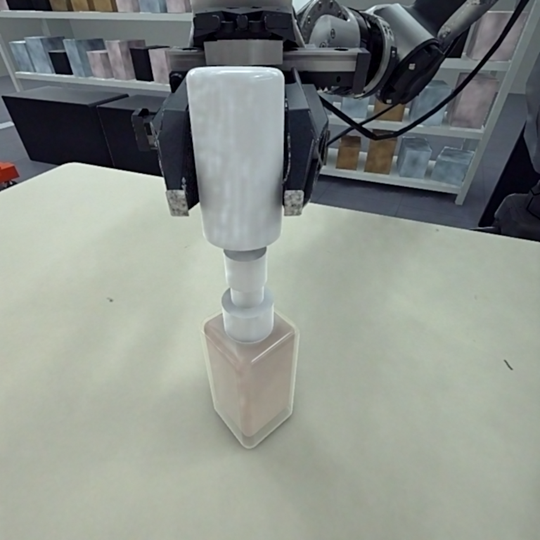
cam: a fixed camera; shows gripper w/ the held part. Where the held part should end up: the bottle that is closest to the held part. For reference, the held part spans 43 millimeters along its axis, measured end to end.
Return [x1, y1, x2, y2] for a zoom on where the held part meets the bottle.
[100, 20, 430, 350]
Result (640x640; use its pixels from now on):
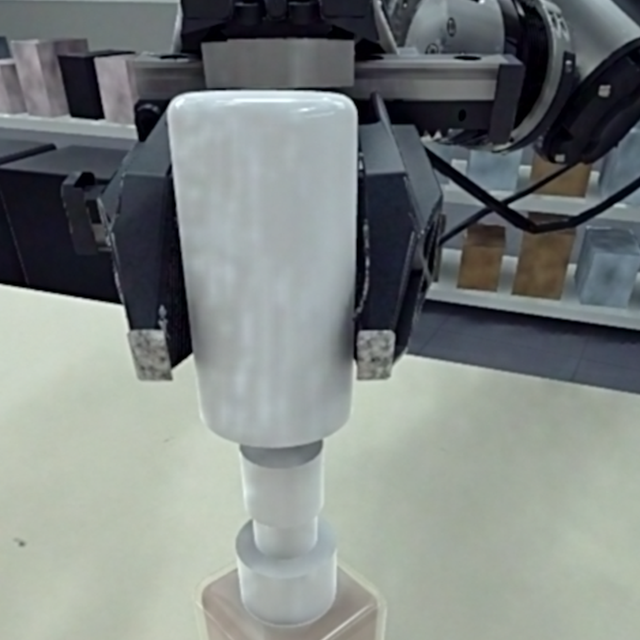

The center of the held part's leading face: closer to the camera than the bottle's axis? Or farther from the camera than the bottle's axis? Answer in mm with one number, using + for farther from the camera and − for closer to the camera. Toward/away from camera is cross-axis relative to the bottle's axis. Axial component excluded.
-3.0

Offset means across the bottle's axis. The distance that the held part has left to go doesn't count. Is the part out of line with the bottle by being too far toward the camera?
Yes

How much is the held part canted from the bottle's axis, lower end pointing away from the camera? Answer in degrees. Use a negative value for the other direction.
-4

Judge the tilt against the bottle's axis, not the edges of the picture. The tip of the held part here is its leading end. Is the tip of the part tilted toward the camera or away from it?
toward

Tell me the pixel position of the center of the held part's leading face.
(277, 409)

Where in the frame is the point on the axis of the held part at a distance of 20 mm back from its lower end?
(271, 282)

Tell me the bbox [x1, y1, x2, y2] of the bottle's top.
[238, 416, 323, 464]

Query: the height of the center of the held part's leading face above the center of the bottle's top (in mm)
7.8

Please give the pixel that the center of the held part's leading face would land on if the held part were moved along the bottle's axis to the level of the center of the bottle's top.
(279, 449)

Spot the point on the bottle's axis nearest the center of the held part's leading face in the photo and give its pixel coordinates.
(279, 399)

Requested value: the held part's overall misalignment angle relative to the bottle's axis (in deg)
4
